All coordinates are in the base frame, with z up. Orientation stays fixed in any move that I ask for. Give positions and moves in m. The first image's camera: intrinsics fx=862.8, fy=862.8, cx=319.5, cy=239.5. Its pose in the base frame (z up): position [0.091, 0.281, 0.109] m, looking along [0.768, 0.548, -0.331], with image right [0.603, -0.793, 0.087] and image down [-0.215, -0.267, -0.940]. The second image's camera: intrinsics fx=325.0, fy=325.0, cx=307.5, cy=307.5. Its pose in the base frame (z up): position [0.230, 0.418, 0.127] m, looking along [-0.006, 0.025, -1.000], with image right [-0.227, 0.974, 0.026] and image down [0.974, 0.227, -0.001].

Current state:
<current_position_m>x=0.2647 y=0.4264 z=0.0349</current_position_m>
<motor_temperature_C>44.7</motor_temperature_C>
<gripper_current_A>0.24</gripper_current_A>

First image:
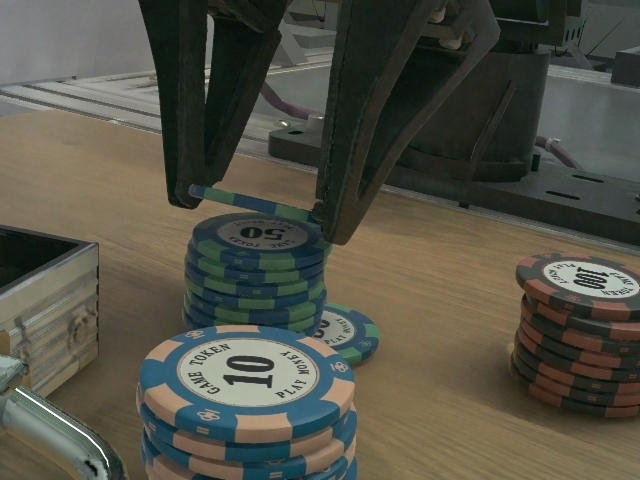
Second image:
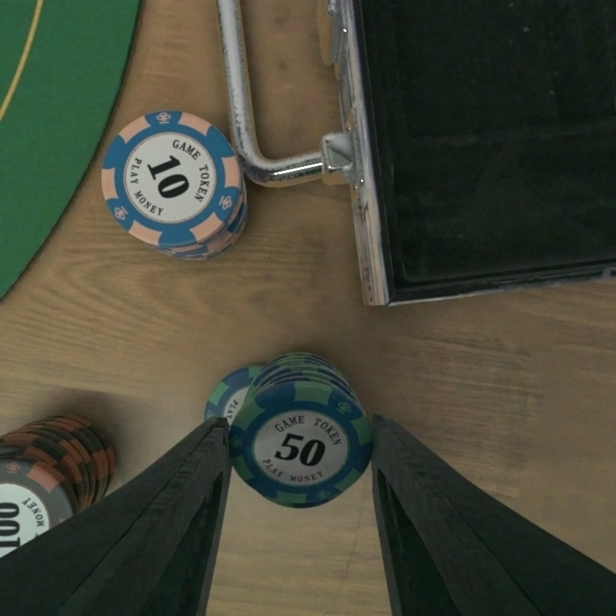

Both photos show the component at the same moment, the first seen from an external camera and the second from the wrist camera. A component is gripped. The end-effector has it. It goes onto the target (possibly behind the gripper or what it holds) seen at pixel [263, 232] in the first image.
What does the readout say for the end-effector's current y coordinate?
0.4264
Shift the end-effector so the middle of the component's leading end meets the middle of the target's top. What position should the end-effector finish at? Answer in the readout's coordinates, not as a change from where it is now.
x=0.2683 y=0.4274 z=0.0277
